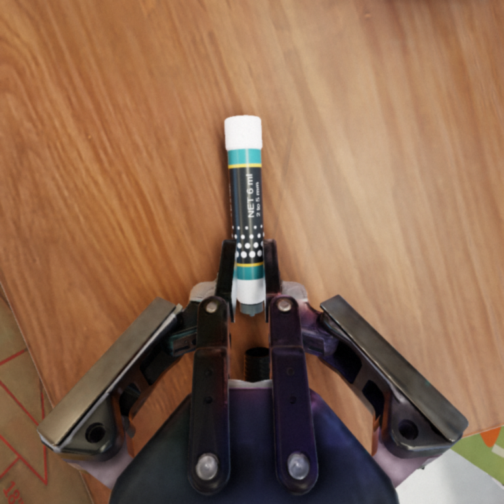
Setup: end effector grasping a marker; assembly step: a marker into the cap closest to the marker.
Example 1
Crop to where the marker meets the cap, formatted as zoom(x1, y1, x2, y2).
zoom(160, 210, 320, 370)
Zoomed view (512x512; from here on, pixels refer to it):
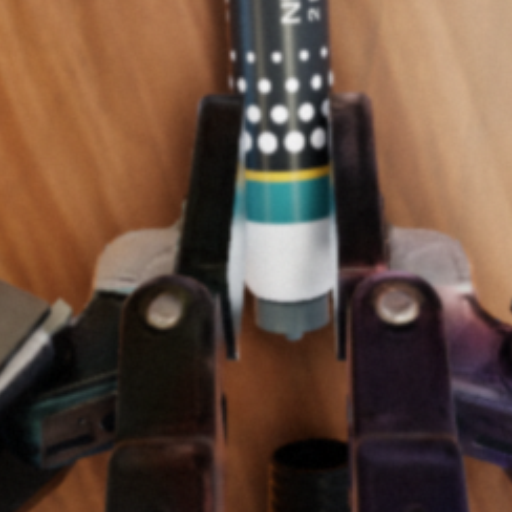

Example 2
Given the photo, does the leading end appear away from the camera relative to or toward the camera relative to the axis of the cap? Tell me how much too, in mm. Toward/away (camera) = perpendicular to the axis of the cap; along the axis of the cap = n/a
0.8 mm away

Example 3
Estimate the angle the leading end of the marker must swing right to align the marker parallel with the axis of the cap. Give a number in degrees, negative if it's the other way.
0

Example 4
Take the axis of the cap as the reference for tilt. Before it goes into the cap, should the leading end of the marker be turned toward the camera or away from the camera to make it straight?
toward
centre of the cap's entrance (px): [314, 454]
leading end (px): [293, 340]
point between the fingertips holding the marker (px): [287, 134]
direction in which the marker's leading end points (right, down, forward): [0.05, 0.98, 0.19]
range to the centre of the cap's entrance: 19.4 cm
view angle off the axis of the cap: 68°
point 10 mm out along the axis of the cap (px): [311, 397]
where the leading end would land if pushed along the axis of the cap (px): [299, 453]
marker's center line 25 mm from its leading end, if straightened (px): [286, 195]
